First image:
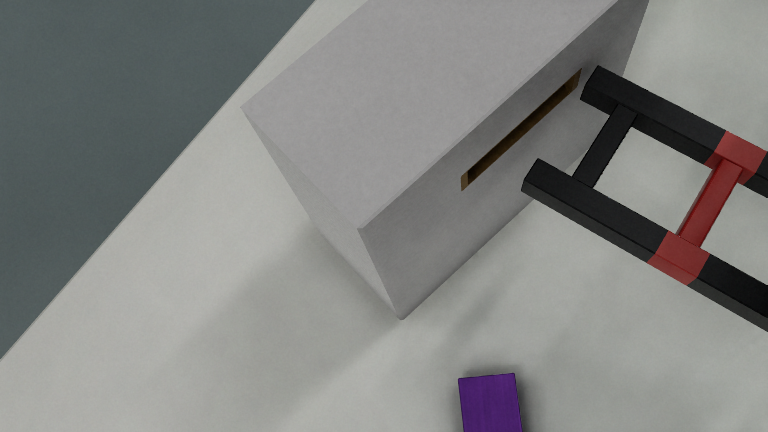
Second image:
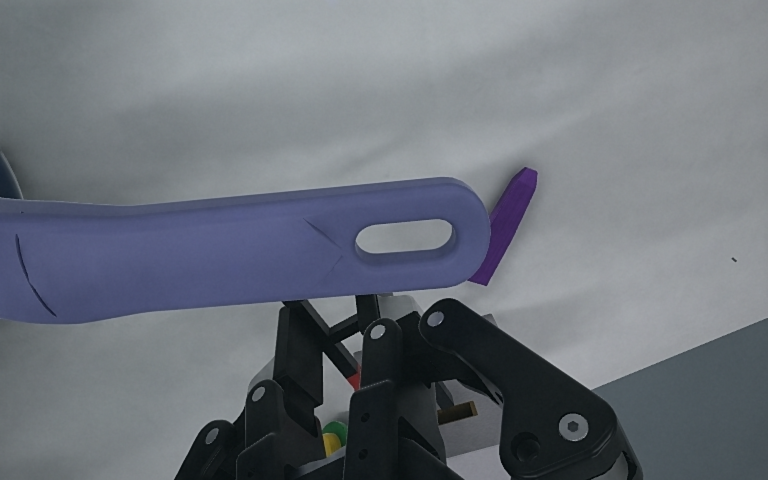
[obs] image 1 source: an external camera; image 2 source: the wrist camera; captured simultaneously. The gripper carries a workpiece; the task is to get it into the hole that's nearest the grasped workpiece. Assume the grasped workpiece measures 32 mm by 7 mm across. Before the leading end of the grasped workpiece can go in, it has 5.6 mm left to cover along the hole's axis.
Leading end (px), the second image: [422, 414]
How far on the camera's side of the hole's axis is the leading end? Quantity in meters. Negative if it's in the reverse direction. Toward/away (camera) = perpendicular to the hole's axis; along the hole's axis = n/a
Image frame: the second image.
0.0002
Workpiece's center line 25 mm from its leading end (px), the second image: [394, 378]
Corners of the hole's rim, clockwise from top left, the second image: [402, 420], [469, 402], [473, 415], [403, 434]
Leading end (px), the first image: [559, 127]
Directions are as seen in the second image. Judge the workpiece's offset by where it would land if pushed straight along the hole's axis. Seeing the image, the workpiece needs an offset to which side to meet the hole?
The right
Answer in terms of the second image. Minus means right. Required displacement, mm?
-5.9 mm
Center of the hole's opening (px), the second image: [437, 418]
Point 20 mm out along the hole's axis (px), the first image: [589, 189]
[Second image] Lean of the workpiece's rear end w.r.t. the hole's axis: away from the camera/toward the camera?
Away
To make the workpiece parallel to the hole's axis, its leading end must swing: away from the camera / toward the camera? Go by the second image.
Away
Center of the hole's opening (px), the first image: [521, 130]
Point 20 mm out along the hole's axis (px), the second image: [426, 387]
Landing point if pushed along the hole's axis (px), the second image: [425, 423]
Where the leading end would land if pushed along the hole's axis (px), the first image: [540, 111]
